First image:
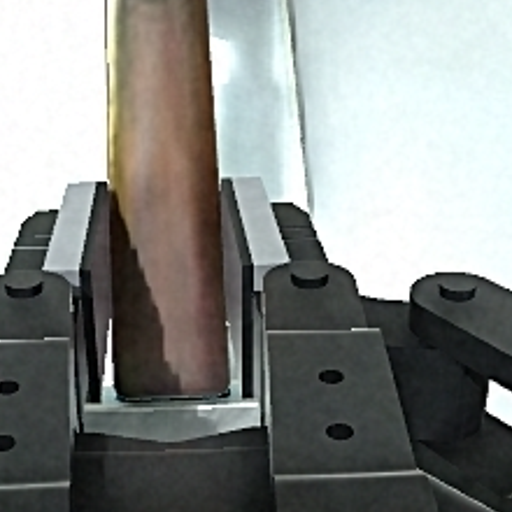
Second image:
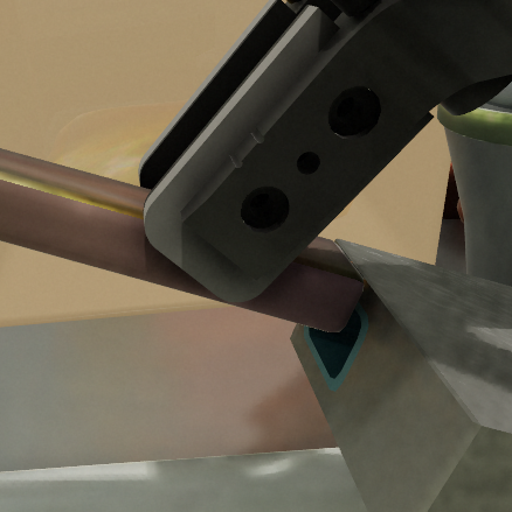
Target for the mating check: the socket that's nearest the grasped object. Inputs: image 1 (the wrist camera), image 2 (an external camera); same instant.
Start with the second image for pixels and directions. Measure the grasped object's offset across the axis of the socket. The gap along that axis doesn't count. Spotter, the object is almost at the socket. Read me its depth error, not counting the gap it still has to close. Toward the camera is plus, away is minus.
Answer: +2.3 mm
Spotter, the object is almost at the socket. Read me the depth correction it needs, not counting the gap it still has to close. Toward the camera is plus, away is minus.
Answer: -2.3 mm
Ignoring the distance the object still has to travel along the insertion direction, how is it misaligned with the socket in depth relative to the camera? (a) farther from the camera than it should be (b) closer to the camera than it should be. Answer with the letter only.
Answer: b
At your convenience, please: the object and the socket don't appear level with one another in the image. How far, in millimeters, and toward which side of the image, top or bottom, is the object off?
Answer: Toward the top, 7.0 mm
